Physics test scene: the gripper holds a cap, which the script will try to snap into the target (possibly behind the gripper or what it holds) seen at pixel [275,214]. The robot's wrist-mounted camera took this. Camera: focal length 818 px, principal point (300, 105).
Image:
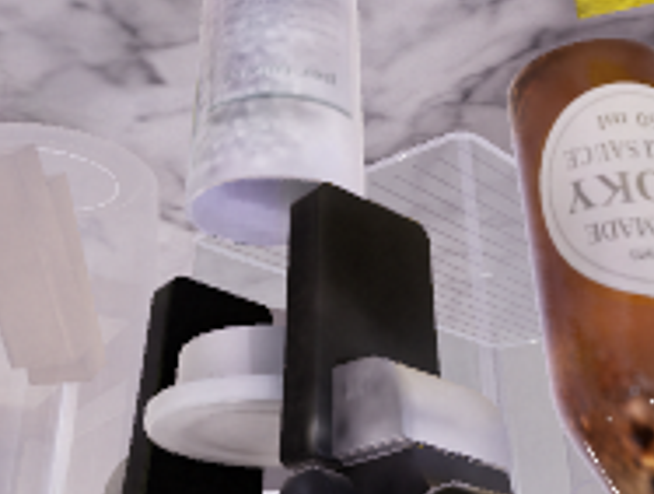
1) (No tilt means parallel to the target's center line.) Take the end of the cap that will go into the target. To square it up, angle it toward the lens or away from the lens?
Toward the lens
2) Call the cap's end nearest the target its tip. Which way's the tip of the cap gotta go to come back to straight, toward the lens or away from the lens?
Toward
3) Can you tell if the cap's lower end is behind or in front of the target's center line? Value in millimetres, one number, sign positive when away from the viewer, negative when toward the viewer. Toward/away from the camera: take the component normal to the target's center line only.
-0.6
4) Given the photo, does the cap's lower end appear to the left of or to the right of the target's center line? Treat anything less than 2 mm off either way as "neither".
neither
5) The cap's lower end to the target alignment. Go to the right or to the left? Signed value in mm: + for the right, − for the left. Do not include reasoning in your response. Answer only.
0.0
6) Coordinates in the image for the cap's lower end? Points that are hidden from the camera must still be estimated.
(271, 361)
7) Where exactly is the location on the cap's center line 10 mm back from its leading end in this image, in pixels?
(269, 430)
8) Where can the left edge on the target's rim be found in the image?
(189, 212)
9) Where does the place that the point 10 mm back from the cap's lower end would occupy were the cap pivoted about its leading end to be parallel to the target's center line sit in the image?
(269, 432)
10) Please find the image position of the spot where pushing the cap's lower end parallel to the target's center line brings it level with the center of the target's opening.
(275, 212)
